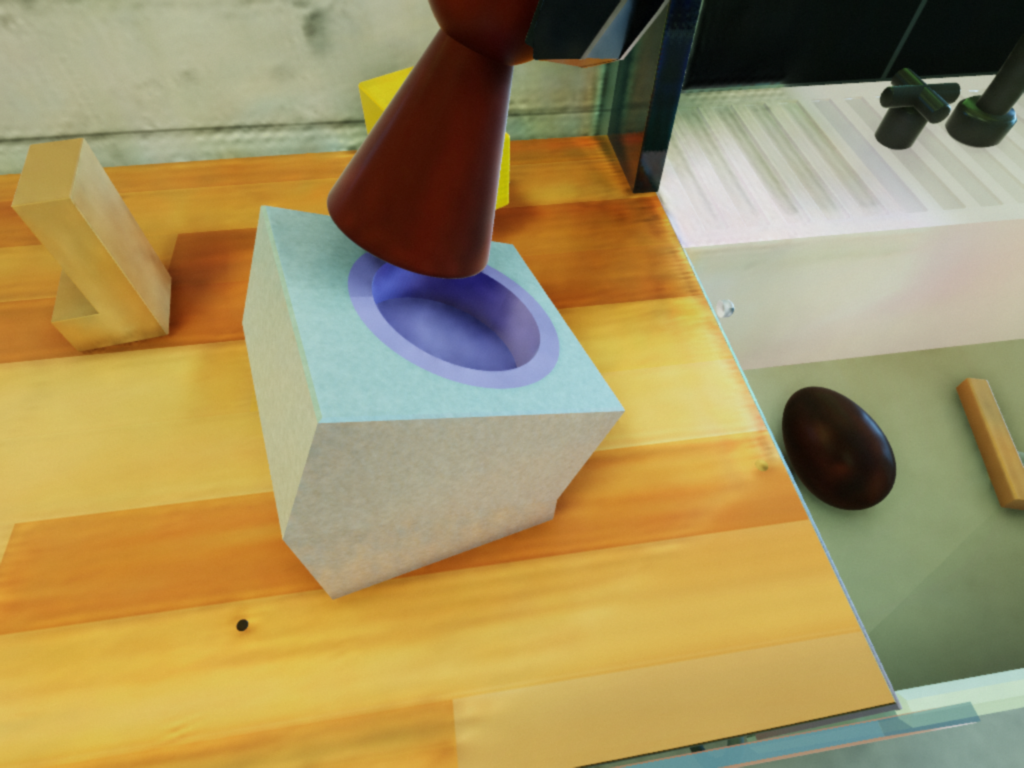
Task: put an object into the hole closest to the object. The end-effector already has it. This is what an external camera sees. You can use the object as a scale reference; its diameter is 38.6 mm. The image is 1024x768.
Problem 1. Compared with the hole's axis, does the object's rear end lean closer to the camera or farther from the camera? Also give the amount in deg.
farther, 2 degrees

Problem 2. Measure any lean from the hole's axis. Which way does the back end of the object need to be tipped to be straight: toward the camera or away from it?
The back end needs to be tipped toward the camera.

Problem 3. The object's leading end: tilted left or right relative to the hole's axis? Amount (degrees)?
left, 1 degree

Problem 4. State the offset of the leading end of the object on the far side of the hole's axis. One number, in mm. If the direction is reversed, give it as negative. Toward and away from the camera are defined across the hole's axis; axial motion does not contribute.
10.4
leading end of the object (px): (410, 231)
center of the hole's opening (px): (460, 308)
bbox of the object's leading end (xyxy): [325, 187, 485, 281]
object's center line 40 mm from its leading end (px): (475, 53)
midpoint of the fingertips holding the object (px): (488, 23)
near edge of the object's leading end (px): (391, 267)
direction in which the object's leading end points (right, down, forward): [-0.41, 0.72, 0.56]
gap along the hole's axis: 7.9 mm
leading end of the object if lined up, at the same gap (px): (472, 281)
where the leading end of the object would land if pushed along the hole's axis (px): (400, 259)
